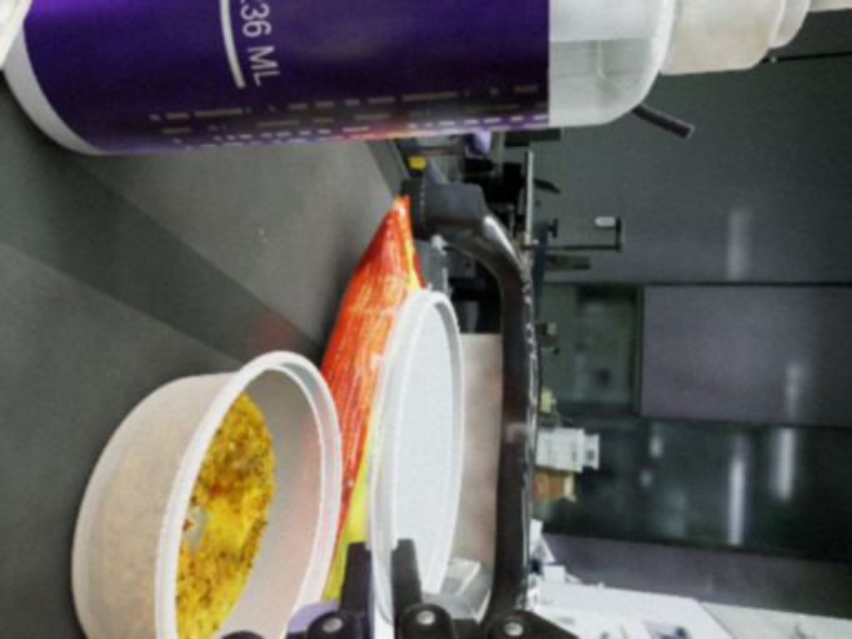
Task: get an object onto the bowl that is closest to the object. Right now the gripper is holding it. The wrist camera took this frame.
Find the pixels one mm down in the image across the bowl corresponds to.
3.1
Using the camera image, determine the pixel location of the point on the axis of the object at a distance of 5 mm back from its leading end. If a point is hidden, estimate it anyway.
(430, 447)
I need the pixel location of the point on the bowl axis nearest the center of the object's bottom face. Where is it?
(395, 532)
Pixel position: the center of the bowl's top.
(280, 520)
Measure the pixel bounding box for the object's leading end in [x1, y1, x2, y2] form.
[364, 289, 448, 625]
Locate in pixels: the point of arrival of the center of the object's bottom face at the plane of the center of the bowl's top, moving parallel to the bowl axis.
(318, 440)
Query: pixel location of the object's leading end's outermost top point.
(431, 298)
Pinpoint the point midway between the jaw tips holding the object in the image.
(382, 570)
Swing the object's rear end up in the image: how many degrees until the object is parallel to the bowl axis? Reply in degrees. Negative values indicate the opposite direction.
1
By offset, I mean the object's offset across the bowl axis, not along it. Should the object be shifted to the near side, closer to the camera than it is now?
Yes
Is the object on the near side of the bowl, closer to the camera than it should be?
No
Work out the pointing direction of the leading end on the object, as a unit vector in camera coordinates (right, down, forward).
[-0.97, -0.02, 0.23]
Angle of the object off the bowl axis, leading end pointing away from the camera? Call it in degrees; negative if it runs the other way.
0
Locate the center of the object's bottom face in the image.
(418, 447)
